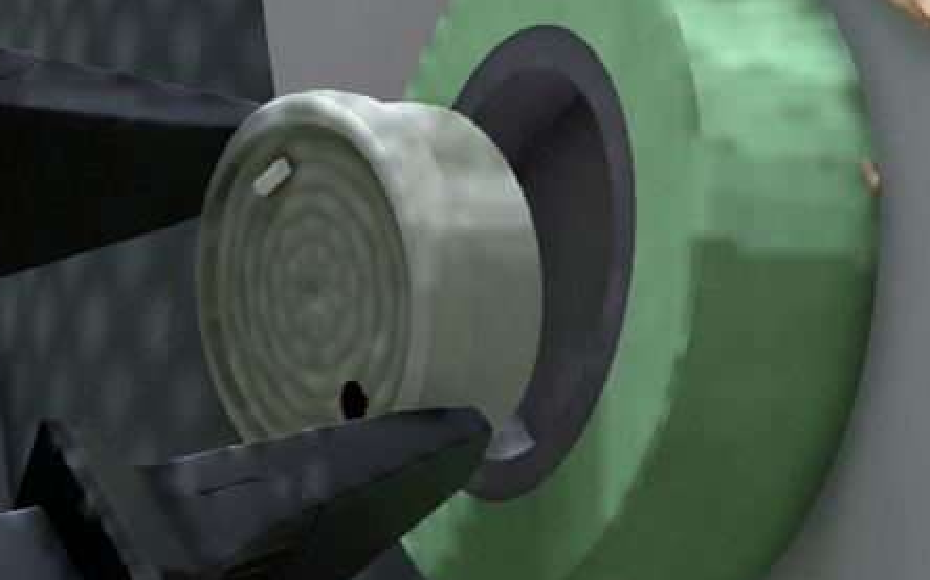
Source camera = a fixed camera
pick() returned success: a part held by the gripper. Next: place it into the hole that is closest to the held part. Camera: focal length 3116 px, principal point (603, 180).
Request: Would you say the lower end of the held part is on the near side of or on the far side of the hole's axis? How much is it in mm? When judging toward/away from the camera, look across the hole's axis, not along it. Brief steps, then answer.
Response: Leading end at (428, 282), hole at (513, 261)
Gap along the axis ≈ 10.2 mm
Pushed straight in, it lands at (497, 290)
Its miss has a component of 11.8 px to the far side
Scale that way ≈ 3.52 px/mm
Offset = 11.8 / 3.52 = 3.4 mm
Answer: far side, 3.4 mm

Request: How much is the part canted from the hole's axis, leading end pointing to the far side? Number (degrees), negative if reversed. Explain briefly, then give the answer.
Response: If it were straight, the part would be seen about 64° from end-on
It's seen about 53° from end-on
Its rear end leans 64 - 53 = 11° to the near side, so its leading end points to the far side
Answer: 11

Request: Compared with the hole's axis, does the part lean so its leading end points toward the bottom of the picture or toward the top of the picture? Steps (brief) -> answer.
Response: Leading end at (428, 282)
20 mm back along its center line: (303, 293)
If it were straight, that would be at (288, 264)
The difference has a component of 27.1 px toward the bottom of the picture
At about 7.91 px/mm, that's 27.1 / 7.91 = 3.4 mm
Its rear end leans asin(3.4 / 20) = 10° that way, so its leading end points toward the top of the picture
Answer: up

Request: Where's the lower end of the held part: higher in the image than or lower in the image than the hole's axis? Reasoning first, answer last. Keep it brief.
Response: Leading end at (428, 282), hole at (513, 261)
Gap along the axis ≈ 10.2 mm
Pushed straight in, it lands at (497, 290)
Its miss has a component of 31.0 px toward the bottom of the picture
Scale that way ≈ 7.61 px/mm
Offset = 31.0 / 7.61 = 4.1 mm
Answer: lower

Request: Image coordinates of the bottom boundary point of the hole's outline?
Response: (487, 458)

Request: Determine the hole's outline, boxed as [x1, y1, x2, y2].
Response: [423, 66, 612, 459]

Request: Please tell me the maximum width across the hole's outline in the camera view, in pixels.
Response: 395 px

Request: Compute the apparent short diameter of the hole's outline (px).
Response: 183 px

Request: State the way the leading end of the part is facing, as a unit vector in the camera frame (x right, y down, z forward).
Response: [0.75, -0.05, 0.65]

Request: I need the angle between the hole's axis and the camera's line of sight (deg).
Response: 62 degrees

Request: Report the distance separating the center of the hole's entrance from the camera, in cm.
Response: 40.8 cm

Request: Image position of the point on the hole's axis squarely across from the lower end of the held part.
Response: (444, 252)

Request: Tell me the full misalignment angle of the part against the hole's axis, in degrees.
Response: 16 degrees
